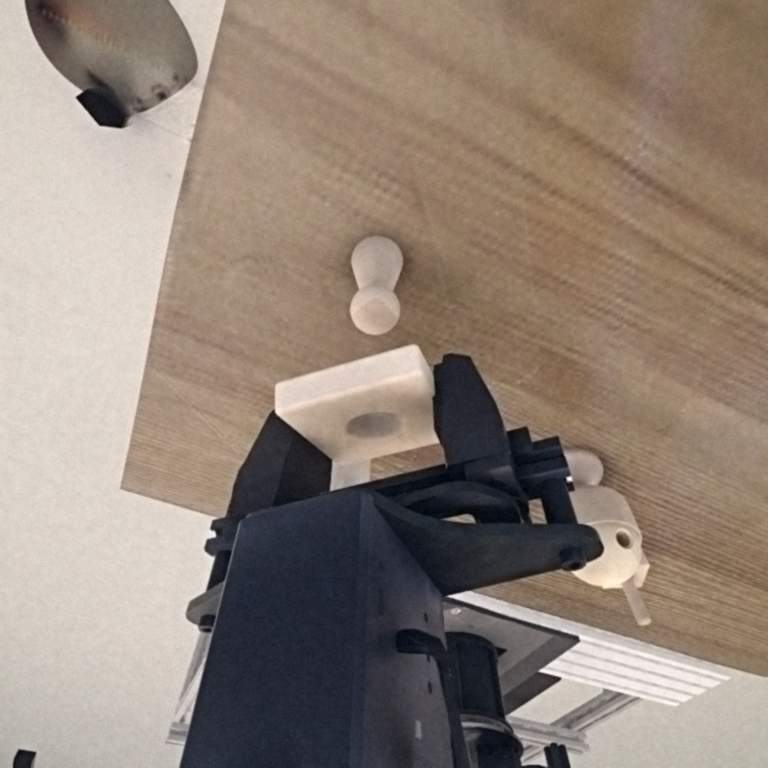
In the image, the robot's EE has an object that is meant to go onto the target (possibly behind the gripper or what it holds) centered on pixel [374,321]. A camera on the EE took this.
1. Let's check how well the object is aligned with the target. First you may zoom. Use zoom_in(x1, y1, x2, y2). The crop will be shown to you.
zoom_in(240, 260, 510, 530)
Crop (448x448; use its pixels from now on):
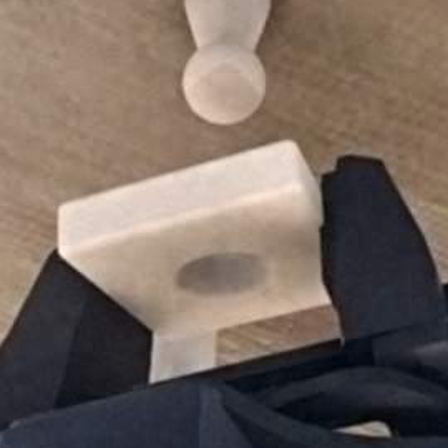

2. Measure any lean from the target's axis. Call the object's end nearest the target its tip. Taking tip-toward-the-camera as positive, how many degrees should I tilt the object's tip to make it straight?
-22 degrees

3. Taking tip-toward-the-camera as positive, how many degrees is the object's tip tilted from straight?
22 degrees

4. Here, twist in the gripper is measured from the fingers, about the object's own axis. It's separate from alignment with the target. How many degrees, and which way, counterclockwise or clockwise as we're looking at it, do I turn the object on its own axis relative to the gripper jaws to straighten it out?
2 degrees counterclockwise

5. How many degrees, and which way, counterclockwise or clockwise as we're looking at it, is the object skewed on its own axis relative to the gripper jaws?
2 degrees clockwise

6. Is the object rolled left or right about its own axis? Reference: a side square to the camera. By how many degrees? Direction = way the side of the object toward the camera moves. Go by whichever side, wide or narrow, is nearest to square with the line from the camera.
18 deg left

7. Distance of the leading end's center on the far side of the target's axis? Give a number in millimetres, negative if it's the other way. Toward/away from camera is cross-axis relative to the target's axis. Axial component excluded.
+3

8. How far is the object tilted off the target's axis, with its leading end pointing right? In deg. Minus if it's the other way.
-7

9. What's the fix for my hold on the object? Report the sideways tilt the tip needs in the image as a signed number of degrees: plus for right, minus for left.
7°

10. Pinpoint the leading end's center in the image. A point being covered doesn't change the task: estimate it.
(217, 229)

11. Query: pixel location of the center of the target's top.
(223, 102)

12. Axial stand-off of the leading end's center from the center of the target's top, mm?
44 mm

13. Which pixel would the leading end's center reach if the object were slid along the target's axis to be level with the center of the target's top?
(222, 115)
